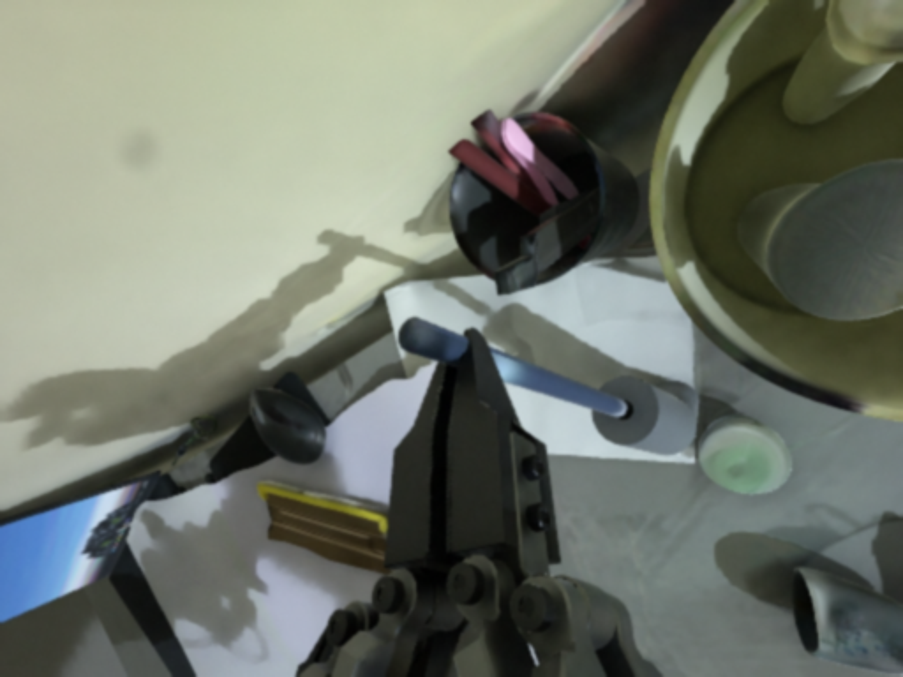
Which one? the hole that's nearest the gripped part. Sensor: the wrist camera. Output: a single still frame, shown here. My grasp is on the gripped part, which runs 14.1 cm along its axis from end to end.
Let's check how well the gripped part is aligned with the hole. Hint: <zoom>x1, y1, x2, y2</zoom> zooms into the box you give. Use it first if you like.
<zoom>530, 340, 710, 520</zoom>
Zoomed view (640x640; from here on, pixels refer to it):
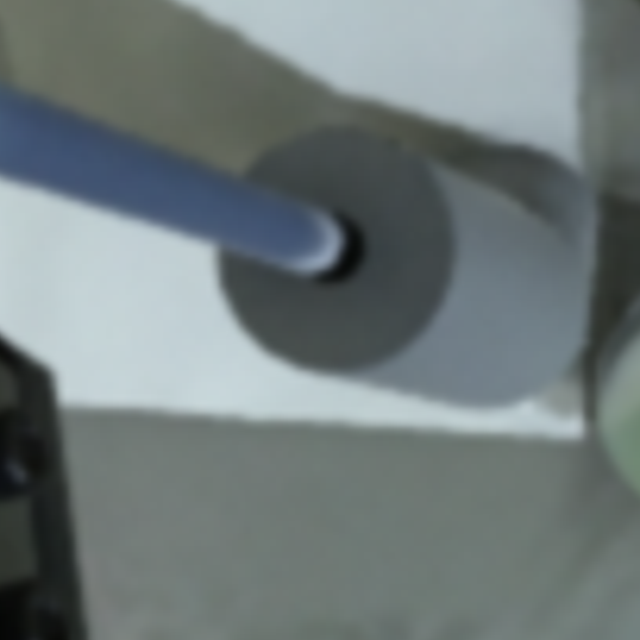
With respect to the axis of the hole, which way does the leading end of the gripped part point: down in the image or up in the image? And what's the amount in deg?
0°
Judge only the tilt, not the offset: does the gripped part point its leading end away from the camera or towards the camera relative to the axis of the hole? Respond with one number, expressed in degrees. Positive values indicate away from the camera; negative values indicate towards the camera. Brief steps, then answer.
Leading end at (311, 240)
50 mm back along its center line: (147, 182)
If it were straight, that would be at (116, 167)
The difference has a component of 33.2 px towards the camera
At about 8.16 px/mm, that's 33.2 / 8.16 = 4.1 mm
Its back end leans asin(4.1 / 50) = 5° that way, so its leading end points away from the camera
Final answer: 5
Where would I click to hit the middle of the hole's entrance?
(329, 247)
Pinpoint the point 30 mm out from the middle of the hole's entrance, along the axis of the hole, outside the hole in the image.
(225, 208)
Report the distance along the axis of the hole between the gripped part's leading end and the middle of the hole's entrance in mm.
5.7 mm
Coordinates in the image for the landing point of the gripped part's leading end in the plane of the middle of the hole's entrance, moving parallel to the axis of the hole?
(329, 246)
